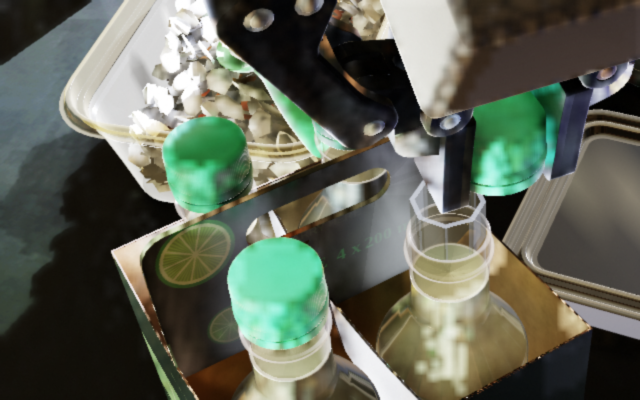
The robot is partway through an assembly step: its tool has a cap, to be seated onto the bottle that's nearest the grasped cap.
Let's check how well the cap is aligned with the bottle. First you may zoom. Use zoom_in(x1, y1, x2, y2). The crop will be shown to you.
zoom_in(310, 0, 640, 330)
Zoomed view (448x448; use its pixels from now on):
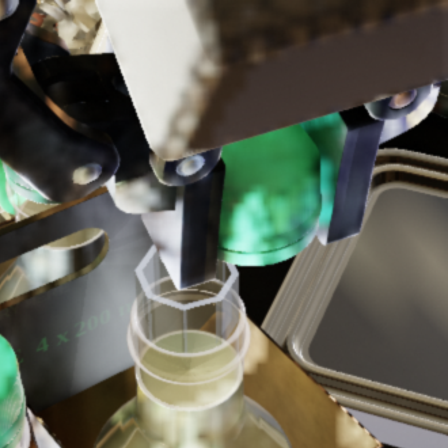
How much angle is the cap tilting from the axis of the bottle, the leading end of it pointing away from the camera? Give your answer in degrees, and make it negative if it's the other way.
-0.8
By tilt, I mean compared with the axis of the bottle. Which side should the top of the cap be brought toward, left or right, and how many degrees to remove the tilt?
Right, 1.8°
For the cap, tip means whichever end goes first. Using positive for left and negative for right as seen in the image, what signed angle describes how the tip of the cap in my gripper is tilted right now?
-1.8°
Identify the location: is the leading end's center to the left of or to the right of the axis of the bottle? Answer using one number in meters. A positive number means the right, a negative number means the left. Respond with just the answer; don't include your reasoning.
0.0131
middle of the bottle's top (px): (186, 272)
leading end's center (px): (253, 221)
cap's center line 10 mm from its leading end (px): (252, 182)
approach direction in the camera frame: [0.10, 0.70, 0.71]
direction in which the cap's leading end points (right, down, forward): [0.13, 0.71, 0.69]
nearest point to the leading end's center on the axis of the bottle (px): (185, 222)
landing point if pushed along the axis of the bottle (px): (252, 271)
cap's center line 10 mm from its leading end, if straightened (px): (254, 183)
